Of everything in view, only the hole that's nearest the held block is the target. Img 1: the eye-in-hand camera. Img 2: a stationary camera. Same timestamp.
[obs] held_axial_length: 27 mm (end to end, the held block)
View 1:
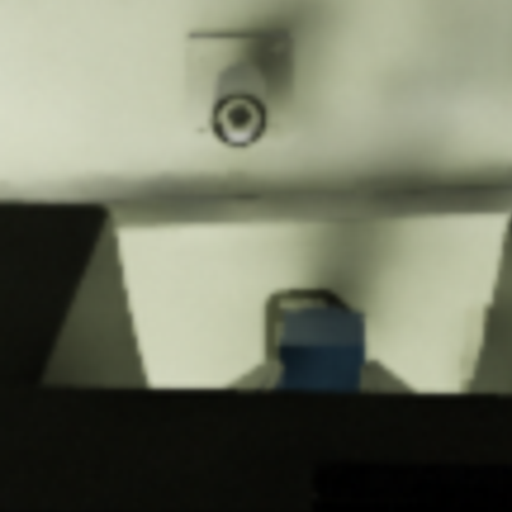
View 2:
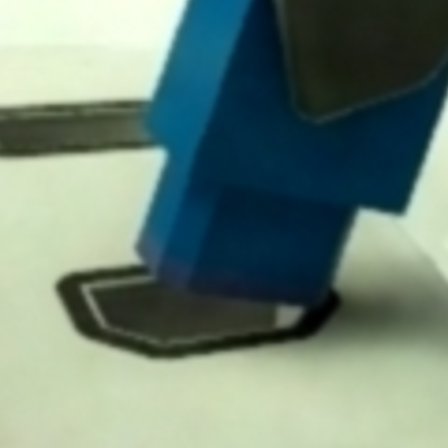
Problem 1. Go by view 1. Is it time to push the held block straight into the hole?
Not yet. Tilt the held block's back end 3° right and 15° away from the camera, pivoting on its leading end. Shift the held block 2 mm left and 1 mm away from the camera. Then slide it straight in.
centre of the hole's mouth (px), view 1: [311, 356]
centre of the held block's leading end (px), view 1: [324, 357]
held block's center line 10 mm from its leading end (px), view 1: [322, 379]
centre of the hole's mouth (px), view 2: [206, 302]
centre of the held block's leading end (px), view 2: [235, 281]
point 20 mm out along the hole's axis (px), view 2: [234, 94]
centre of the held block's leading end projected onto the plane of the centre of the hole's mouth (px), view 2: [230, 311]
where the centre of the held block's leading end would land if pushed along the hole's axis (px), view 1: [322, 347]
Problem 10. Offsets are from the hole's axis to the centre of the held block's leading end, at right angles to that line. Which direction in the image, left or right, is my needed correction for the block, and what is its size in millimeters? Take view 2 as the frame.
Left, 2 mm
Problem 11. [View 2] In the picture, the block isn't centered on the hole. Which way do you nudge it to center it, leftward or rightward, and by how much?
Leftward, 2 mm
